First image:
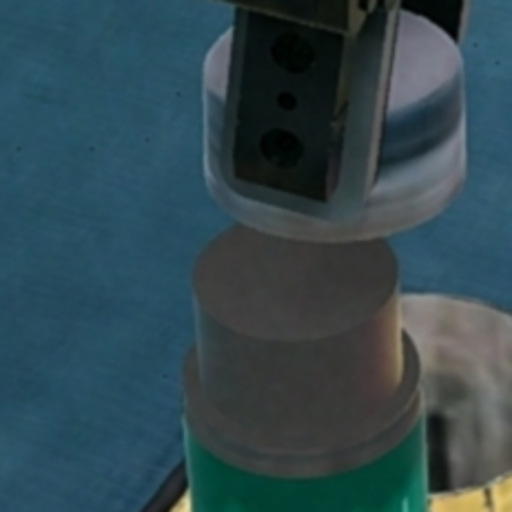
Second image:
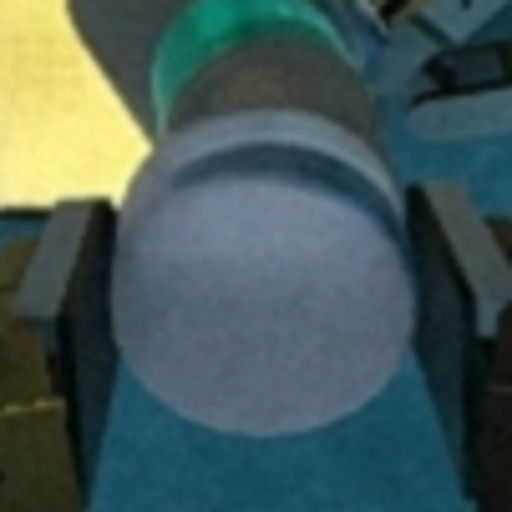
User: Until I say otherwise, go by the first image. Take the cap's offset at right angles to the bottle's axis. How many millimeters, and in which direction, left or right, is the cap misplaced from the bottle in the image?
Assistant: 7.0 mm, right
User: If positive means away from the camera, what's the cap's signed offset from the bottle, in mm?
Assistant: +5.4 mm
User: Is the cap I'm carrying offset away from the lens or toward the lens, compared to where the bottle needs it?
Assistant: It's offset away from the lens.
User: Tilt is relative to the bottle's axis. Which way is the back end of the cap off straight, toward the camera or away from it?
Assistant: Away from the camera, by 6°.
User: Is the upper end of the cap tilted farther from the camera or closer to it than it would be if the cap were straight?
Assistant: farther
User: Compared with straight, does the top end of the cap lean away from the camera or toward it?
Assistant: away
